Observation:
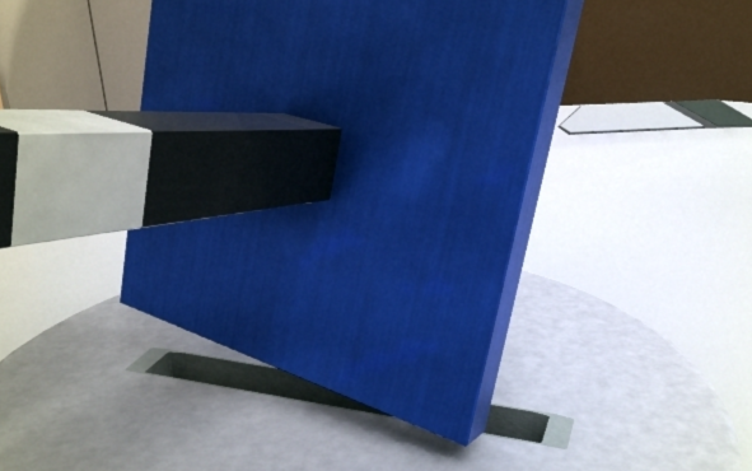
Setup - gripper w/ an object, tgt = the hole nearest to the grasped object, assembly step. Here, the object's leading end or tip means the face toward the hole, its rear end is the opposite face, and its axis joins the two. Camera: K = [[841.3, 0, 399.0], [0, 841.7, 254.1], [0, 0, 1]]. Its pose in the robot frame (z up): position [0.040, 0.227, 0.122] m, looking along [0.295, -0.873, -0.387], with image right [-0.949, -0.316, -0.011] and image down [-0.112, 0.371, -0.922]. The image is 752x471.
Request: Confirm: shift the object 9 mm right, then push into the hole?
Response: Not yet. Swing the object's rear end 12° left and 7° to the near side, pivoting on its leading end. Turn it 11° counterclockwise, as seen from its rear end. Then make that move, and slide it straight in.
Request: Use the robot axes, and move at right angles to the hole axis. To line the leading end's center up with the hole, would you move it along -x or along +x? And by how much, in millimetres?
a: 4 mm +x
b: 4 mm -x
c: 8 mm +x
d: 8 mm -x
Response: d
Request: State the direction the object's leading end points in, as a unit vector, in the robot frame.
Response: [0.14, 0.19, -0.97]
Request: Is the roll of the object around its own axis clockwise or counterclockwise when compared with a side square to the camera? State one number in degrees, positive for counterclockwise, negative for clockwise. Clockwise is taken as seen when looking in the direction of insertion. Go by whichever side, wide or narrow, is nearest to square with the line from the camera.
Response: -33
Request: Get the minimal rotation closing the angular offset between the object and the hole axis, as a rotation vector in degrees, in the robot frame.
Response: [-11, 8, 0]
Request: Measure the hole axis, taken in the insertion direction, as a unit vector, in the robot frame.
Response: [0.00, 0.00, -1.00]
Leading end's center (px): (286, 362)
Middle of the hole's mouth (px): (337, 392)
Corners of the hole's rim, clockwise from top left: (144, 372), (169, 350), (550, 414), (541, 443)
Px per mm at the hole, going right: 5.4
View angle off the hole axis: 58°
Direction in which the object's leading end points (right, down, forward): [-0.18, 0.95, 0.25]
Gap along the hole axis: 7 mm
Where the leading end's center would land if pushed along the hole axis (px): (288, 394)
